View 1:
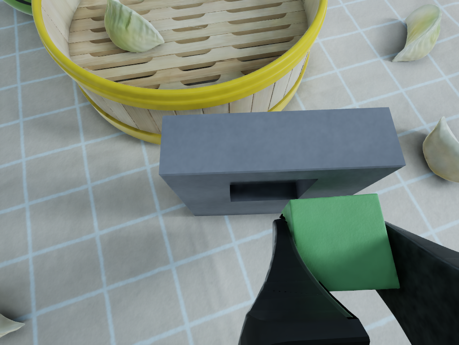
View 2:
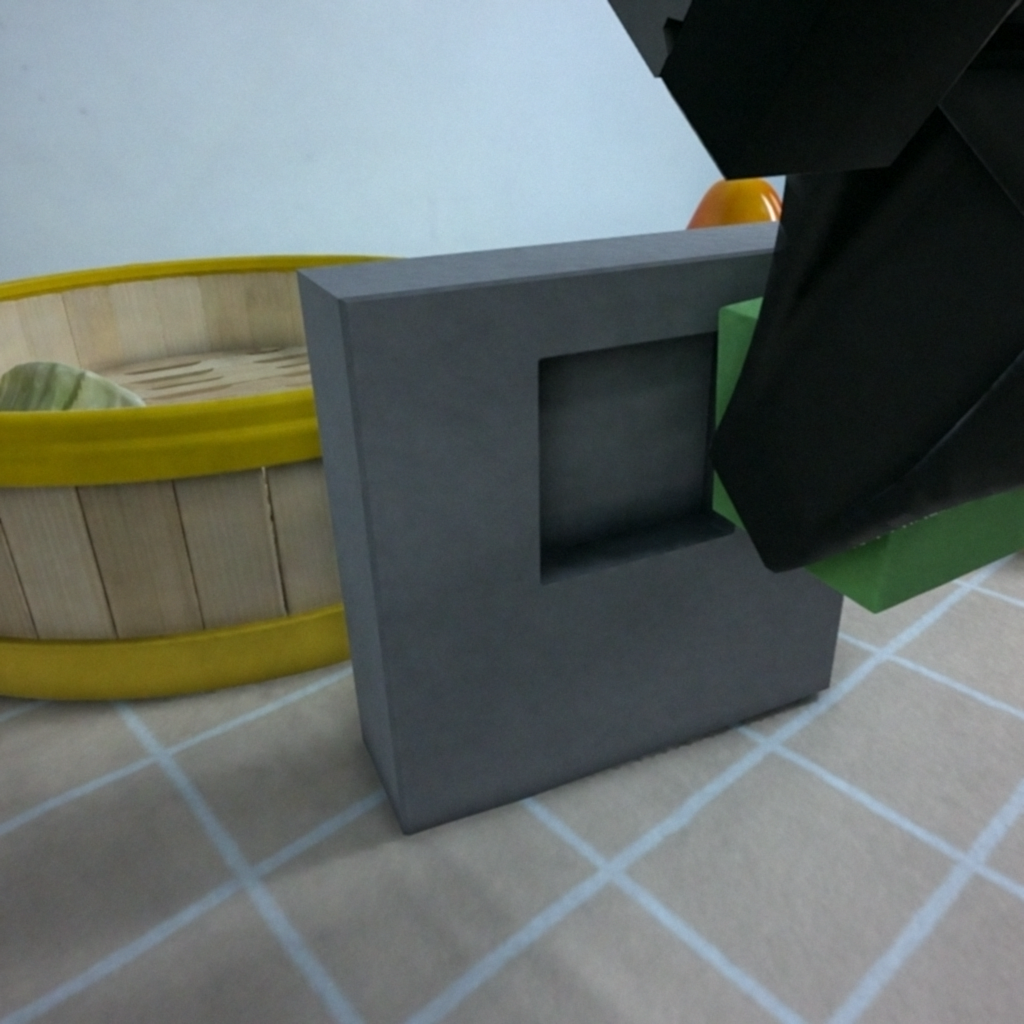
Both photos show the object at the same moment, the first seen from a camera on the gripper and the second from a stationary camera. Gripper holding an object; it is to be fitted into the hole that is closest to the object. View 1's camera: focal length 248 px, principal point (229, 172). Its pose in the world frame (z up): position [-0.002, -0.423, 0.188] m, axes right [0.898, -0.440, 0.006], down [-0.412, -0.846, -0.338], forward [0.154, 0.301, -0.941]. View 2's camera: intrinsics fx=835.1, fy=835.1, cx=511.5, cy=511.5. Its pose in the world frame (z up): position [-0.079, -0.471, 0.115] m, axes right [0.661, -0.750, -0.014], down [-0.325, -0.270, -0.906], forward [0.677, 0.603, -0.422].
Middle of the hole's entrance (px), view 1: (268, 191)
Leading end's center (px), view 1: (322, 203)
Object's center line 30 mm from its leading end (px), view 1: (333, 273)
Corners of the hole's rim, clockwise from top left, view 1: (228, 182), (318, 178), (297, 199), (230, 201)
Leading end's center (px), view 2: (801, 387)
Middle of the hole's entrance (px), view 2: (646, 456)
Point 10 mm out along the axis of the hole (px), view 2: (681, 477)
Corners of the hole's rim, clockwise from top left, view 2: (535, 358), (753, 324), (734, 534), (540, 586)
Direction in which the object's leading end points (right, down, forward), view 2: [-0.43, -0.41, 0.80]
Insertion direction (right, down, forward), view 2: [-0.41, -0.38, 0.83]
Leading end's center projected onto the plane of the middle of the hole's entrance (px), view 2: (762, 373)
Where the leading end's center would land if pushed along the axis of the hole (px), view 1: (319, 184)
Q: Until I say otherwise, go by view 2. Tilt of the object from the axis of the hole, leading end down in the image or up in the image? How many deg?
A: Up, 1 deg
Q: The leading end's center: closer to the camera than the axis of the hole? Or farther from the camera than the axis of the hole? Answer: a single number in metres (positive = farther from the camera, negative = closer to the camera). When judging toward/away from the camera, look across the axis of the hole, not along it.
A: 0.0146
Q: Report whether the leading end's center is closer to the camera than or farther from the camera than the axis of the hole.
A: Farther
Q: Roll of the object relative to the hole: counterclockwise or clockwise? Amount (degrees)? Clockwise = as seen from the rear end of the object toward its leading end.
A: Counterclockwise, 5 deg
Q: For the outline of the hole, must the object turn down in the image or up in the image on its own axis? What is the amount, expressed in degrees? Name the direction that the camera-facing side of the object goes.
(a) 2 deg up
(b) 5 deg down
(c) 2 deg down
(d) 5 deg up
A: d
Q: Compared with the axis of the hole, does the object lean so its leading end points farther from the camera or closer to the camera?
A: Closer
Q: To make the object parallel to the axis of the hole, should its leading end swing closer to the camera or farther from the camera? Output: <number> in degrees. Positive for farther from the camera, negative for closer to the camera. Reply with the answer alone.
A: 2
